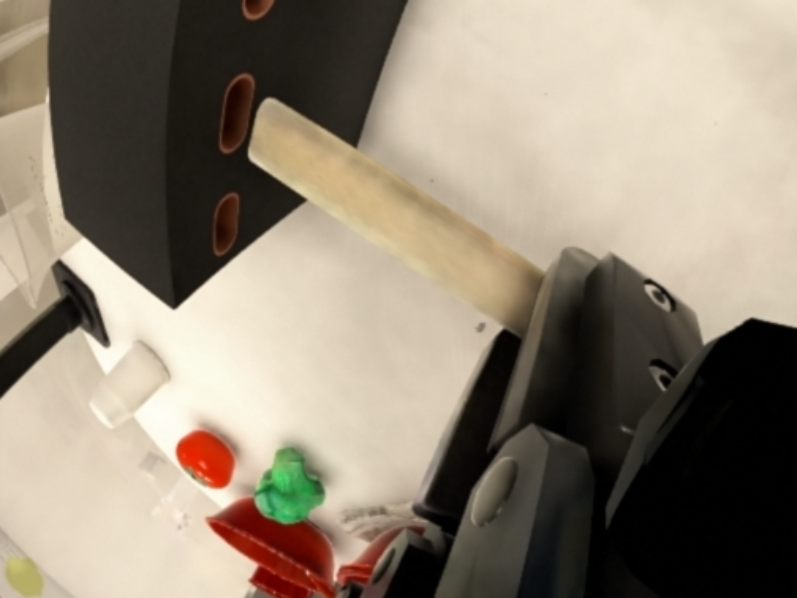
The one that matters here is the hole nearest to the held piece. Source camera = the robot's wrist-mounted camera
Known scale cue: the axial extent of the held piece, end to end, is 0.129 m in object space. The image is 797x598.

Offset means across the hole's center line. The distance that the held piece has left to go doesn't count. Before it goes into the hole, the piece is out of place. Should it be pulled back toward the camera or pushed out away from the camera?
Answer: Pushed out
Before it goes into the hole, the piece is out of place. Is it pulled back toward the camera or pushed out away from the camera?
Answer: Pulled back
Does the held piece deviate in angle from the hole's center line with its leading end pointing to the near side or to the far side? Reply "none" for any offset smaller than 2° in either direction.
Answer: none
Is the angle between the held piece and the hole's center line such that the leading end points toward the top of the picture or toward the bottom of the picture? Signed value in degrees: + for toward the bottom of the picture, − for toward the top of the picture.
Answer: -6
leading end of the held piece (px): (258,127)
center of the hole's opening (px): (236,114)
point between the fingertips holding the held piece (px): (573,326)
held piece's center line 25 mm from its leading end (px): (365,198)
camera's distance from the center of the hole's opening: 9.0 cm
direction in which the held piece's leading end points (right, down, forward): [-0.84, -0.54, -0.05]
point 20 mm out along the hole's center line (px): (315,152)
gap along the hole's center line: 0.9 cm
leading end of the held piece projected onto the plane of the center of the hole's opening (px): (225,111)
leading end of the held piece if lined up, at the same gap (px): (268,129)
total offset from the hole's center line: 0.4 cm
